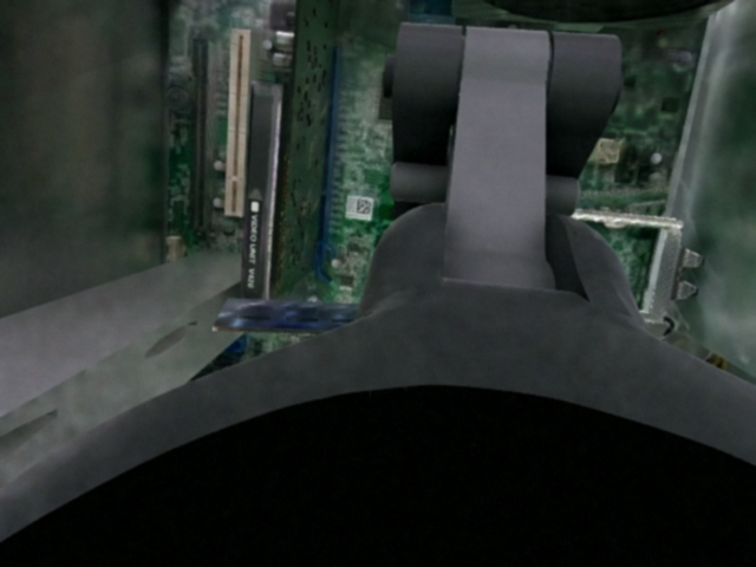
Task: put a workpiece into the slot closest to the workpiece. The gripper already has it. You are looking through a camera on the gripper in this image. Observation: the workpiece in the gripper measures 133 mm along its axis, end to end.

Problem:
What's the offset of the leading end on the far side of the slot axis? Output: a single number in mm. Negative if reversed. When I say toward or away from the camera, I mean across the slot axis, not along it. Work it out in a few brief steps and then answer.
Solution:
Leading end at [221, 312], slot at [173, 338]
Gap along the axis ≈ 13.1 mm
Pushed straight in, it lands at [179, 307]
Its miss has a component of 0.1 px to the far side
Scale that way ≈ 1.51 px/mm
Offset = 0.1 / 1.51 = 0.1 mm
Answer: 0.1
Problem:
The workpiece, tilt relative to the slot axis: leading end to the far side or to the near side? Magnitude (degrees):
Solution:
13° to the near side
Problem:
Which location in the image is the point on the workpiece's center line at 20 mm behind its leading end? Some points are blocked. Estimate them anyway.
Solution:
[288, 315]
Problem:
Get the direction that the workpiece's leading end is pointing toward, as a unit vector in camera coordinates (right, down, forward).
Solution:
[-0.98, -0.05, -0.17]
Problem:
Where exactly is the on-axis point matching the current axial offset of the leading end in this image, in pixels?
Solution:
[215, 343]
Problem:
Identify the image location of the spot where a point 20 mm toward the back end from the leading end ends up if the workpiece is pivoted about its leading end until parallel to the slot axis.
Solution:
[285, 321]
